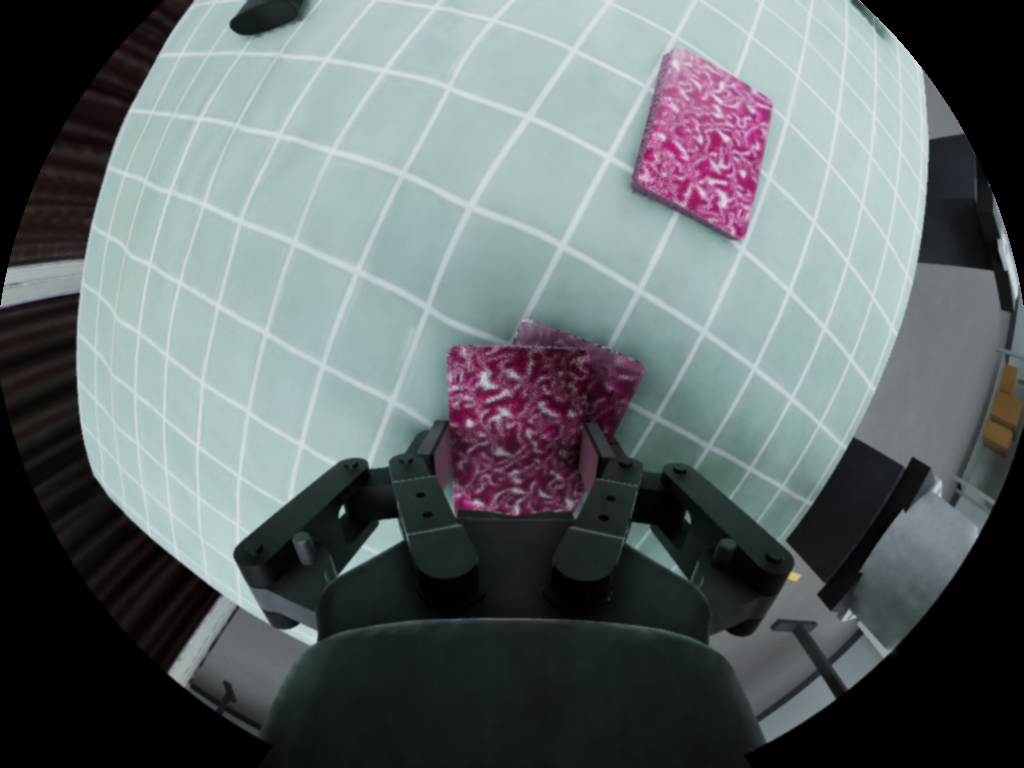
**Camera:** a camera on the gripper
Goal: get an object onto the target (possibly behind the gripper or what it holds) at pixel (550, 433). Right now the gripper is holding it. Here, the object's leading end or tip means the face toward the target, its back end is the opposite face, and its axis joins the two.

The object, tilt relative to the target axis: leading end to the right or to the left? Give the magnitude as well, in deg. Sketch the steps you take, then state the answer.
Leading end at [515, 444]
10 mm back along its center line: [515, 454]
If it were straight, that would be at [516, 454]
The difference has a component of 0.6 px to the left
At about 2.38 px/mm, that's 0.6 / 2.38 = 0.3 mm
Its back end leans asin(0.3 / 10) = 2° that way, so its leading end points to the right
Answer: 2° right
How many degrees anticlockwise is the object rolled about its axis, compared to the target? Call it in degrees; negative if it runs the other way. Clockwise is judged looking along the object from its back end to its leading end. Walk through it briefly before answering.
Across its leading end, its midline runs from [450, 442] to [580, 444]
Matched to the target, that would run from [453, 422] to [575, 463]
So it's rolled about 19° anticlockwise
Answer: +19
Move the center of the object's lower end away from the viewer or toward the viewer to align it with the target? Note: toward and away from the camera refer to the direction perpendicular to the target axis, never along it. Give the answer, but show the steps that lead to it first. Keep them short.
Leading end at [515, 444], target at [550, 433]
Gap along the axis ≈ 3.2 mm
Pushed straight on, it lands at [515, 441]
Its miss has a component of 2.3 px away from the viewer
Scale that way ≈ 2.01 px/mm
Offset = 2.3 / 2.01 = 1.1 mm
Answer: Toward
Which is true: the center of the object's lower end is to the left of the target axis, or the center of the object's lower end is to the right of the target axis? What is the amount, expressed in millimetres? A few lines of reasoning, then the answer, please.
Leading end at [515, 444], target at [550, 433]
Gap along the axis ≈ 3.2 mm
Pushed straight on, it lands at [515, 441]
Its miss has a component of 35.5 px to the left
Scale that way ≈ 2.21 px/mm
Offset = 35.5 / 2.21 = 16.1 mm
Answer: 16.1 mm left
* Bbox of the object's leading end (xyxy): [447, 344, 584, 522]
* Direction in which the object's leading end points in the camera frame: [0.01, -0.27, 0.96]
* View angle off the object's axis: 25°
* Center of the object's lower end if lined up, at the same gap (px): [550, 435]
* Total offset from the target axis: 16.1 mm
